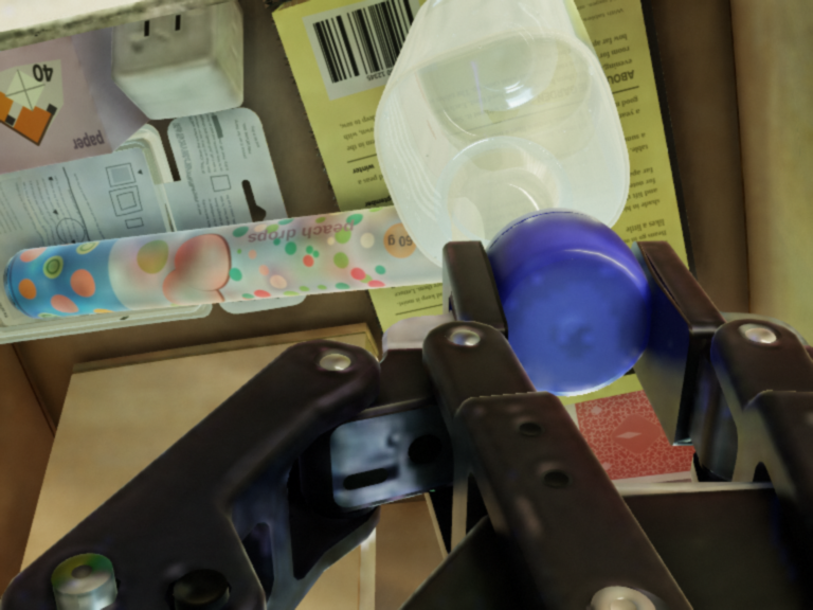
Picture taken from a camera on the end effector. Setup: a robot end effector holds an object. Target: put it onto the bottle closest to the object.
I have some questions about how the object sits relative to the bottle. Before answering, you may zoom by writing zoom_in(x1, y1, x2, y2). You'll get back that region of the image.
zoom_in(370, 110, 670, 410)
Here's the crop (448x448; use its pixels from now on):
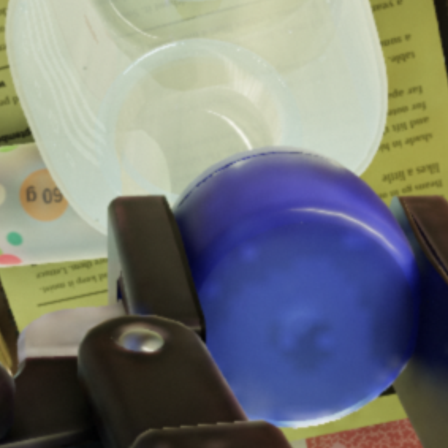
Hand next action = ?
Swing the object's back end 7 degrees to the left, pivoting on its leading end. Move the object 9.2 mm to the left and 3.1 mm further from the camera. Then guide it straight on.
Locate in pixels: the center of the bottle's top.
(197, 186)
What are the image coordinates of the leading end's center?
(268, 248)
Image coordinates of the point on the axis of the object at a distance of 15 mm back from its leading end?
(290, 299)
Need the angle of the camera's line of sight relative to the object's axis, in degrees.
26 degrees
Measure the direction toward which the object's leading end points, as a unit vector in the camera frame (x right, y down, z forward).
[-0.03, -0.43, 0.90]
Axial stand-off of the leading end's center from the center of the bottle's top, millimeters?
28.1 mm
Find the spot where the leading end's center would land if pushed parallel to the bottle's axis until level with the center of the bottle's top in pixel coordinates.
(259, 163)
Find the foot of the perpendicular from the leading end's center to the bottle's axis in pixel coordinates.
(198, 273)
